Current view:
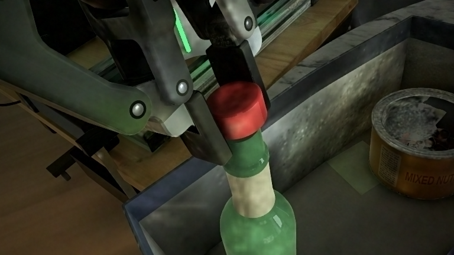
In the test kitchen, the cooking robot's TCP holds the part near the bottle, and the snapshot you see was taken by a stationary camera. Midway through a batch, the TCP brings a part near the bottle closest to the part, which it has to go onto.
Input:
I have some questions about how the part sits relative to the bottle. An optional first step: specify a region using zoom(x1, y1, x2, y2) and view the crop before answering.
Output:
zoom(200, 90, 300, 190)
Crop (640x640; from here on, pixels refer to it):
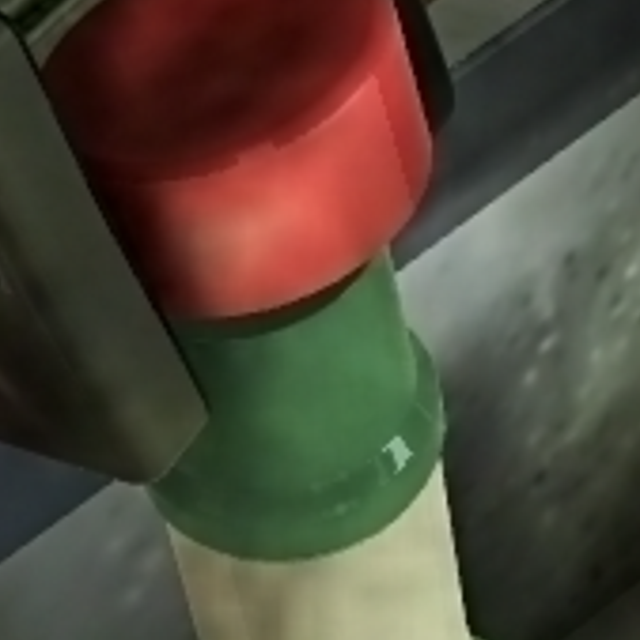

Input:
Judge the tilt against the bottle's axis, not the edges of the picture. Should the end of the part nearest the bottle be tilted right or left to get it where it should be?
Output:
left

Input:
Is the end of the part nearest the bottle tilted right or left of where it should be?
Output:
right

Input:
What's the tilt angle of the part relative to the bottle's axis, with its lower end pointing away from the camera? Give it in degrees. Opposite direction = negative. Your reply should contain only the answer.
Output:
-3

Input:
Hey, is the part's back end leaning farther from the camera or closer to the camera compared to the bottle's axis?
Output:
farther

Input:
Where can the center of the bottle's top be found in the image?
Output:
(239, 236)

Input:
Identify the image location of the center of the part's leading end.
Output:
(255, 190)

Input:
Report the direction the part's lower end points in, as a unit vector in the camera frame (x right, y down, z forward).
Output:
[0.29, 0.72, 0.63]

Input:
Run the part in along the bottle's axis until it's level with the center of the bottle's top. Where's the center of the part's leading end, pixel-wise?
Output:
(265, 231)

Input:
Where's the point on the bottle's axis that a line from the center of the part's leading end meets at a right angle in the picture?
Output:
(228, 195)
